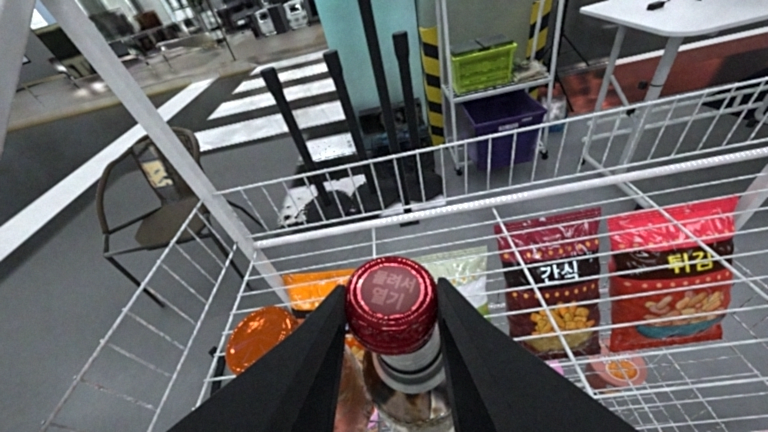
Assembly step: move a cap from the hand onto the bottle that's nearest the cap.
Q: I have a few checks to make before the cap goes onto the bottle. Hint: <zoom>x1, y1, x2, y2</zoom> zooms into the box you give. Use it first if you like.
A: <zoom>310, 220, 510, 420</zoom>
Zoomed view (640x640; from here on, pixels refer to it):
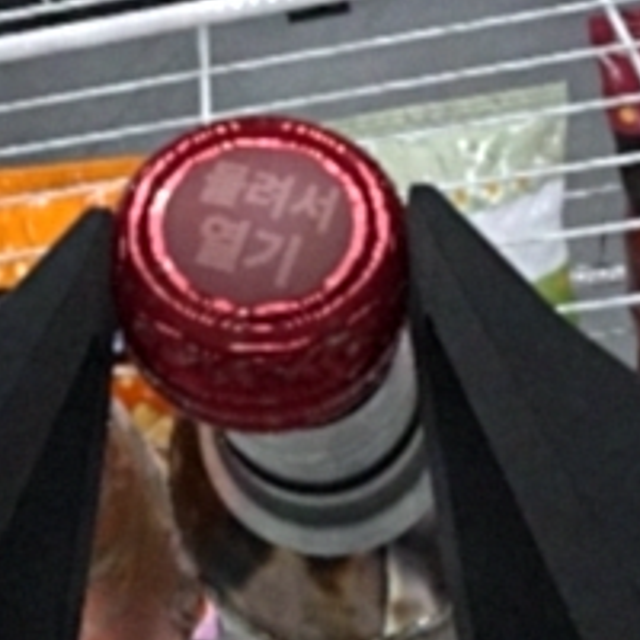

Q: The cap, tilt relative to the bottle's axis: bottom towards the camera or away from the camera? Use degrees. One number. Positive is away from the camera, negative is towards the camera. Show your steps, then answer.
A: Bottom at [262, 294]
10 mm back along its center line: [259, 248]
If it were straight, that would be at [247, 254]
The difference has a component of 2.1 px away from the camera
At about 6.97 px/mm, that's 2.1 / 6.97 = 0.3 mm
Its back end leans asin(0.3 / 10) = 2° that way, so its bottom points towards the camera
Final answer: -2

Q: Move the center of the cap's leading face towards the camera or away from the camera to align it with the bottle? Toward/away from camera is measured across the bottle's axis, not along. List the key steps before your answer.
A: Bottom at [262, 294], bottle at [301, 331]
Gap along the axis ≈ 21.5 mm
Pushed straight on, it lands at [288, 367]
Its miss has a component of 28.9 px towards the camera
Scale that way ≈ 6.41 px/mm
Offset = 28.9 / 6.41 = 4.5 mm
Final answer: Away

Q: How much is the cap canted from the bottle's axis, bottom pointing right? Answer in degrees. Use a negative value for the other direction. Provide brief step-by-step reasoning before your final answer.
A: Bottom at [262, 294]
10 mm back along its center line: [259, 248]
If it were straight, that would be at [247, 254]
The difference has a component of 13.2 px right
At about 8.02 px/mm, that's 13.2 / 8.02 = 1.6 mm
Its back end leans asin(1.6 / 10) = 9° that way, so its bottom points left
Final answer: -9

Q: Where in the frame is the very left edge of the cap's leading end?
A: [120, 332]

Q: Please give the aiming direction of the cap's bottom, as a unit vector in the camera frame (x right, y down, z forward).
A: [0.05, 0.78, 0.62]

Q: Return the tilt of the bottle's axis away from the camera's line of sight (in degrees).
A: 28
